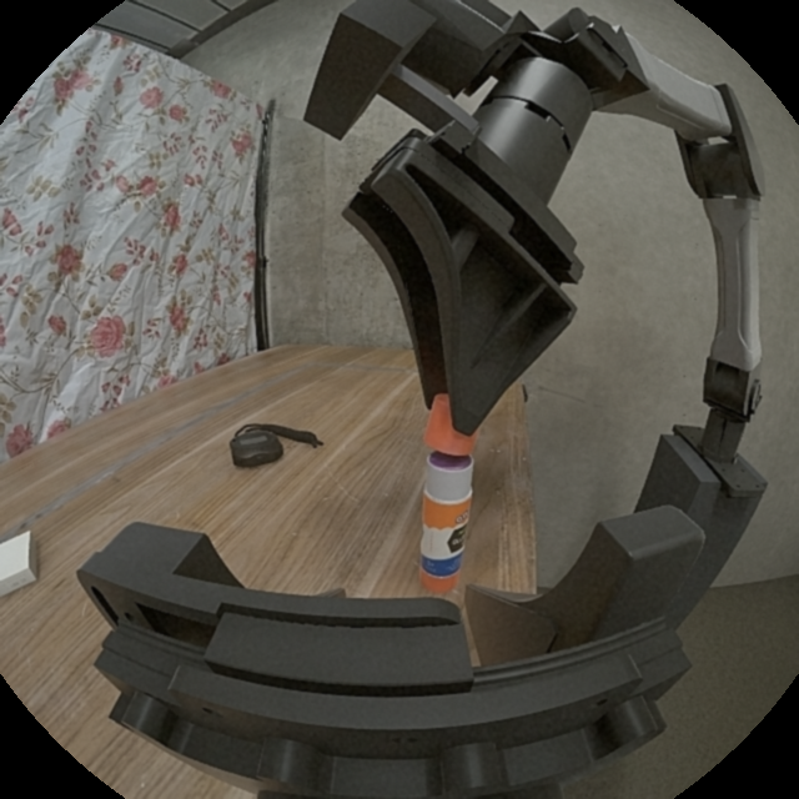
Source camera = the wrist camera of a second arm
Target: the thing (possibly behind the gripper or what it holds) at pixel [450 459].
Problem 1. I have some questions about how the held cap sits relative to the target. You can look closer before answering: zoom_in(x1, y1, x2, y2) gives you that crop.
zoom_in(380, 380, 510, 510)
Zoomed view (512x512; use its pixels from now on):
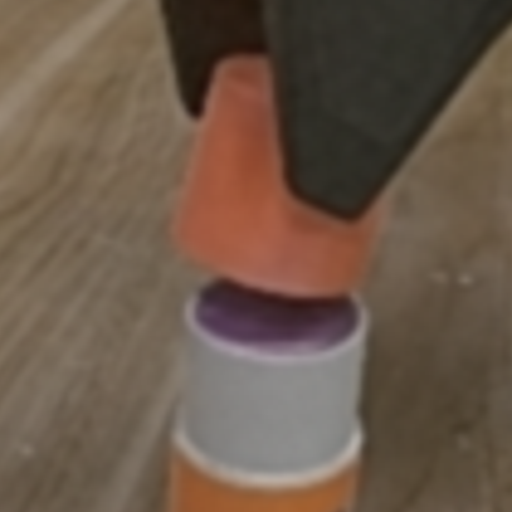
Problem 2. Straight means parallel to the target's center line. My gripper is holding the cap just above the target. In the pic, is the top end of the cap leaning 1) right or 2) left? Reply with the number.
1
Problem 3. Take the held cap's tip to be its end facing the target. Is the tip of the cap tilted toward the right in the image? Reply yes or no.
no
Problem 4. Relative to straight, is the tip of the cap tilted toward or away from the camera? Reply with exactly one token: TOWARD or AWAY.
TOWARD
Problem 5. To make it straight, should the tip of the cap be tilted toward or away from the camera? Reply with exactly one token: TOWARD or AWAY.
AWAY
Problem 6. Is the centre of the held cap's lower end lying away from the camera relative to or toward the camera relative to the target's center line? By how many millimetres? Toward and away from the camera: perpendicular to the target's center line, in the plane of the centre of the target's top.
away, 7.5 mm
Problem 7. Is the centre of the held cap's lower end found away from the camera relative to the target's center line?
yes
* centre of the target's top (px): [277, 310]
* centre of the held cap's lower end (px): [267, 253]
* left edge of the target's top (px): [185, 304]
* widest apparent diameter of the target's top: 184 px
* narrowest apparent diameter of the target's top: 91 px
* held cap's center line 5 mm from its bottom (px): [276, 220]
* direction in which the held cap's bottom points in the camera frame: [-0.21, 0.94, 0.26]
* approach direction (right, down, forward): [0.00, 0.94, 0.34]
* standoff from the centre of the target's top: 4.7 mm
